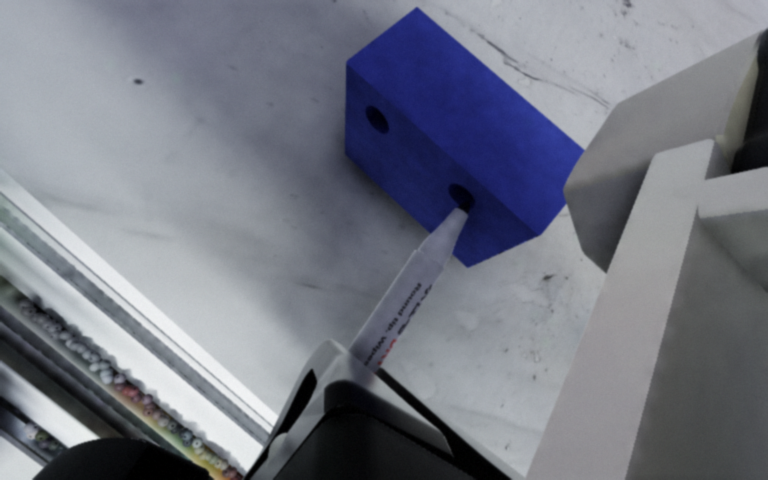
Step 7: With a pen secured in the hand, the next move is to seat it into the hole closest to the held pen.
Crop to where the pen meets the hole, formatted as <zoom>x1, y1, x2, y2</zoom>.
<zoom>370, 170, 500, 300</zoom>
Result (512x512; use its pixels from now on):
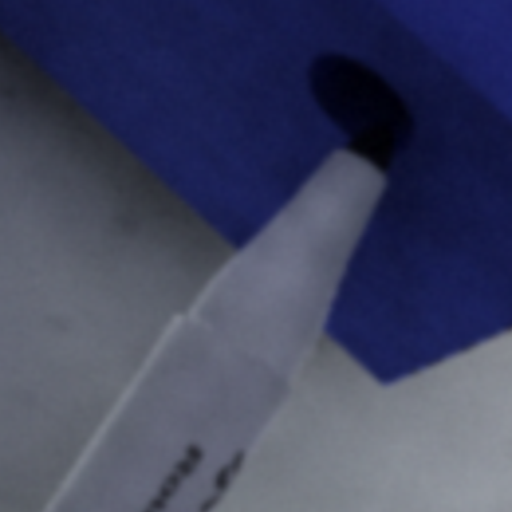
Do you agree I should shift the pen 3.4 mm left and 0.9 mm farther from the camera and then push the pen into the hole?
No. Tilt the pen's tail end 9 degrees left and 10 degrees closer to the camera, pivoting on its leading end. Then make that move, and guide it straight in.
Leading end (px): (389, 124)
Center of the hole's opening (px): (360, 104)
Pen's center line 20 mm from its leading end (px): (276, 292)
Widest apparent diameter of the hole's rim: 131 px
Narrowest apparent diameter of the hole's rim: 66 px
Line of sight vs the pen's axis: 71 degrees
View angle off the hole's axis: 61 degrees
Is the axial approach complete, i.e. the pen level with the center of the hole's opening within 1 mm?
Yes
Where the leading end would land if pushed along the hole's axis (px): (389, 124)
